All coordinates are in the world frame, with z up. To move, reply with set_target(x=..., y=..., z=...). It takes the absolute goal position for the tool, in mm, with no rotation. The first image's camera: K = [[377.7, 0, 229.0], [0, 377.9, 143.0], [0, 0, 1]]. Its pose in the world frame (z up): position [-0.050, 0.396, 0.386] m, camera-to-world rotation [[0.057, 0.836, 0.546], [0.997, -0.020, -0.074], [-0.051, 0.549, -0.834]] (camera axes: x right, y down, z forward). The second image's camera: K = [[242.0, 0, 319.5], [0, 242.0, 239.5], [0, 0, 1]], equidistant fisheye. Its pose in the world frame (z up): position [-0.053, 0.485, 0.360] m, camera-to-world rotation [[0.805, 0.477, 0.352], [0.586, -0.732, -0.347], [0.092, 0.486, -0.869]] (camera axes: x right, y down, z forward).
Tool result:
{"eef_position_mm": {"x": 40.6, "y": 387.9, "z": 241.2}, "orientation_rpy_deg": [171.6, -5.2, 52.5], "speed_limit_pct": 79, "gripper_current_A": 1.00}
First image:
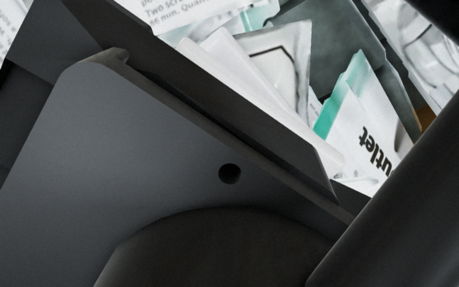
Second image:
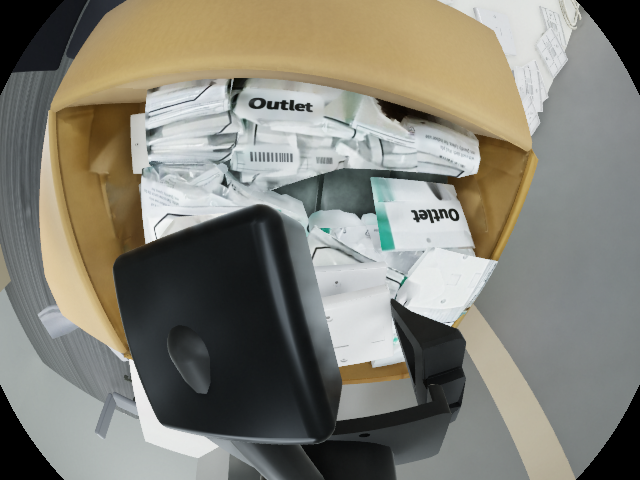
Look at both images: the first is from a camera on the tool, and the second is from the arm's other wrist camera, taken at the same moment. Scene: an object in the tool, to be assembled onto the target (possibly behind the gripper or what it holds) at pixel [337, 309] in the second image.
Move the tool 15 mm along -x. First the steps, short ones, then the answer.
Now at {"x": 40.6, "y": 387.9, "z": 241.2}
Move by {"x": -15.0, "y": 0.0, "z": 0.0}
x: 40.6 - 15.0 = 25.6
y: 387.9 + 0.0 = 387.9
z: 241.2 + 0.0 = 241.2
Answer: set_target(x=25.6, y=387.9, z=241.2)
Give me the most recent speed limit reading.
79%
